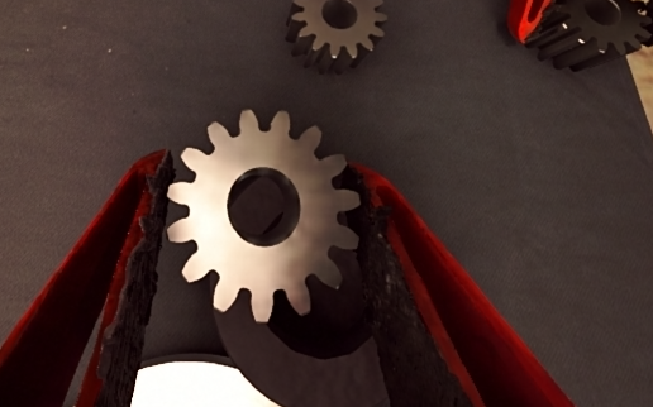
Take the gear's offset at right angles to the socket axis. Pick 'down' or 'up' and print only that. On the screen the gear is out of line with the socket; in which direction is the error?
up
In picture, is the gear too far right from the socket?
No
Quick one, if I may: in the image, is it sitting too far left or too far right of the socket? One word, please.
left
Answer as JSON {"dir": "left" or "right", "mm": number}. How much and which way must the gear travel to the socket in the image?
{"dir": "right", "mm": 21.1}
